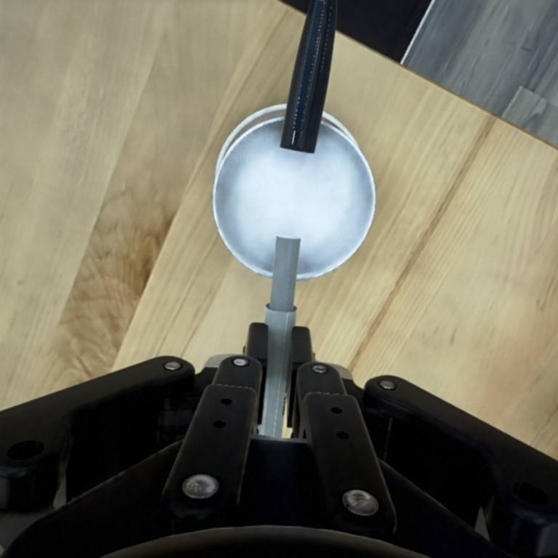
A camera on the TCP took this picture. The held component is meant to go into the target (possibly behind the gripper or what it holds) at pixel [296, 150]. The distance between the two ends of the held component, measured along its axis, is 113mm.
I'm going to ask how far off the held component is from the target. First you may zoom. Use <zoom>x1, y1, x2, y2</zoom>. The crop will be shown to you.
<zoom>180, 120, 410, 350</zoom>
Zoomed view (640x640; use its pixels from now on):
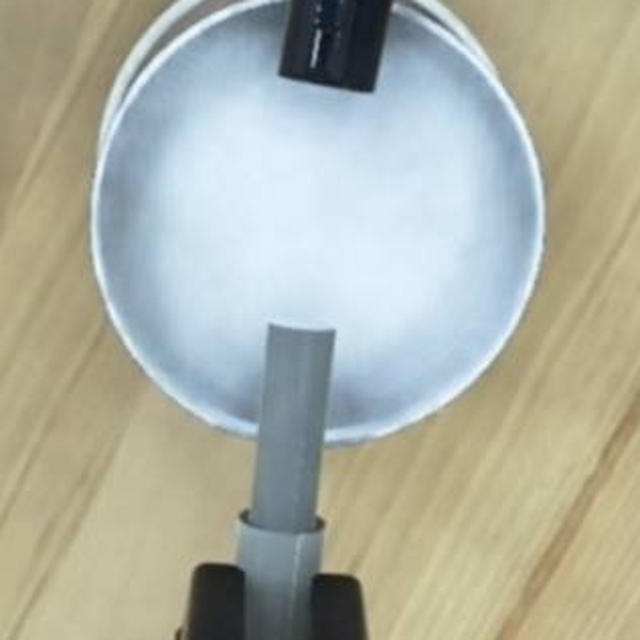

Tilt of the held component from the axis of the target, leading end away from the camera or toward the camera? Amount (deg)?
Away, 2°

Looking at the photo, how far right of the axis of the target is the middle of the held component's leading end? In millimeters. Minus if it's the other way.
+3

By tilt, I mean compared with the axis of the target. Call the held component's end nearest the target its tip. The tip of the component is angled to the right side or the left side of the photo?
It is angled to the left side.

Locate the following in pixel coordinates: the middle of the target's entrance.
(325, 86)

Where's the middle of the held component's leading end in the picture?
(302, 324)

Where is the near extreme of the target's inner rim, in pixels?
(325, 85)

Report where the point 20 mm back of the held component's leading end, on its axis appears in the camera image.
(287, 472)

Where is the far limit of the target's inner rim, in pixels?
(325, 86)

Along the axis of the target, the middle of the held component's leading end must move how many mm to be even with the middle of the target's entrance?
30 mm

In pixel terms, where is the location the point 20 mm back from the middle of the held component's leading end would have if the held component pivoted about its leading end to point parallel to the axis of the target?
(274, 469)

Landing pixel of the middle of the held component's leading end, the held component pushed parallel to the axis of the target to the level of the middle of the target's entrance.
(346, 90)
